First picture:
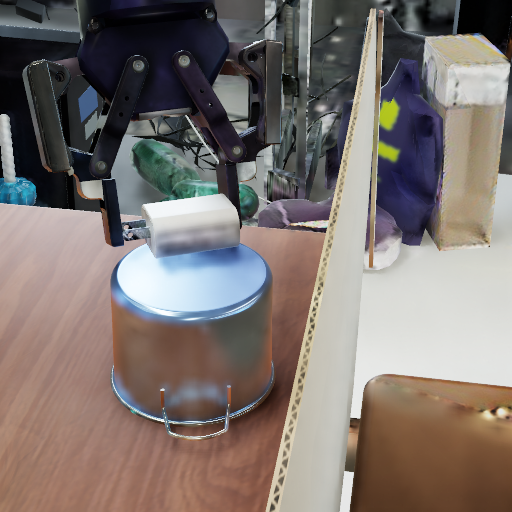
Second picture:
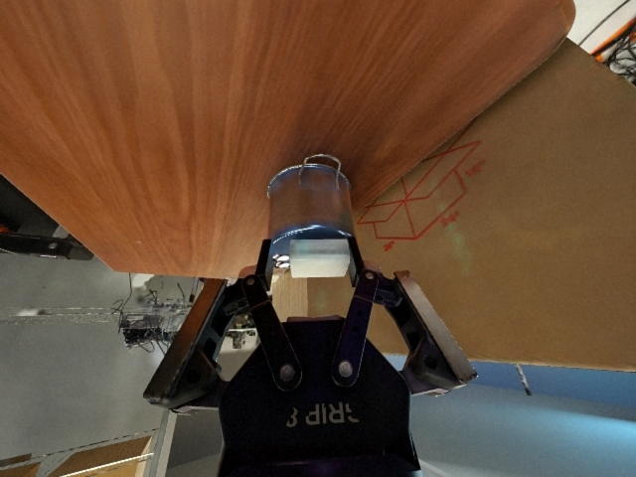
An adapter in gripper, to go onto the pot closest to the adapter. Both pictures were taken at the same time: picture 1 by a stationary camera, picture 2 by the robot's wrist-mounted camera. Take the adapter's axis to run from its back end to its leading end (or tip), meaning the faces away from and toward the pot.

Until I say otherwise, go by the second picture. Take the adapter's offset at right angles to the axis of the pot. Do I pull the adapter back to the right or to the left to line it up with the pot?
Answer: left

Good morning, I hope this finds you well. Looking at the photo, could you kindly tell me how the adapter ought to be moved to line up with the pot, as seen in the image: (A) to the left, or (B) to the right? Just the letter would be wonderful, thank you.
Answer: A

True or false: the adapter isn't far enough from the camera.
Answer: True

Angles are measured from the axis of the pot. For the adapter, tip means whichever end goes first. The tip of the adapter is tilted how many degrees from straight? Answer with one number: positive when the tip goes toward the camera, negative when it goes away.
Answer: -7°

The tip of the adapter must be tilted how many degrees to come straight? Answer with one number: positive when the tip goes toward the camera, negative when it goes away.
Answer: +7°
